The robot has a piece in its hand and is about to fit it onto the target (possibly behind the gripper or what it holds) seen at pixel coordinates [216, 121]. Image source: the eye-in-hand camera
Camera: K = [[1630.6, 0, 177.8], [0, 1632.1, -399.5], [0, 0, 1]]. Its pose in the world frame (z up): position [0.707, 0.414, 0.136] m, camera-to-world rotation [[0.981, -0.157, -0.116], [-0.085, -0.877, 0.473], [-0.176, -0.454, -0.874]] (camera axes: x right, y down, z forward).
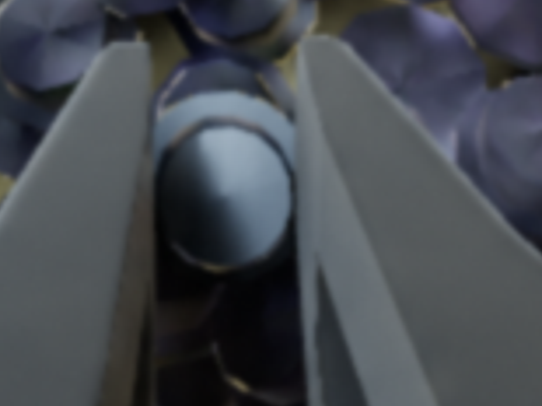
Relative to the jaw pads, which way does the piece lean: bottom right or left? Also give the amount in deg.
1° left
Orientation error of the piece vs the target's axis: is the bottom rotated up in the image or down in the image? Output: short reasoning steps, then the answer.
Bottom at (222, 183)
10 mm back along its center line: (228, 210)
If it were straight, that would be at (199, 162)
The difference has a component of 46.9 px down in the image
At about 15.88 px/mm, that's 46.9 / 15.88 = 3.0 mm
Its top leans asin(3.0 / 10) = 17° that way, so its bottom points up in the image
Answer: Up
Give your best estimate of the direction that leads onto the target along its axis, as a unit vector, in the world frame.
[0.00, 0.00, -1.00]
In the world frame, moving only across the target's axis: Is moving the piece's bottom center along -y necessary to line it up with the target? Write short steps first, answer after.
Move right ≈ -1.6 mm, along [1.00, -0.09, 0.00]
Move down in the image ≈ -5.7 mm, along [-0.09, -1.00, 0.00]
y: -1.6 × -0.09 + -5.7 × -1.0 = 5.8 mm
Answer: No
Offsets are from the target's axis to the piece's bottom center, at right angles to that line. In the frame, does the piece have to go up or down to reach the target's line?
It has to go up in the frame.
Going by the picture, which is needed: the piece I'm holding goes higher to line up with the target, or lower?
higher
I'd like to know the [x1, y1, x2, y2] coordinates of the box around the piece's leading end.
[132, 90, 312, 279]
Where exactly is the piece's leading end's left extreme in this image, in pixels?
(131, 189)
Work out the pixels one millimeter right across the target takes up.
12.7
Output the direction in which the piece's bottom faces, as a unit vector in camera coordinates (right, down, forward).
[-0.01, 0.18, 0.98]
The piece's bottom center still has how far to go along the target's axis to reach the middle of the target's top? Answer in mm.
Hard to tell from nearly end-on: probably 0 to 15 mm. A side view would settle it.
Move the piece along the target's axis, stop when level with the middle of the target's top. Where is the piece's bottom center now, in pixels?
(238, 198)
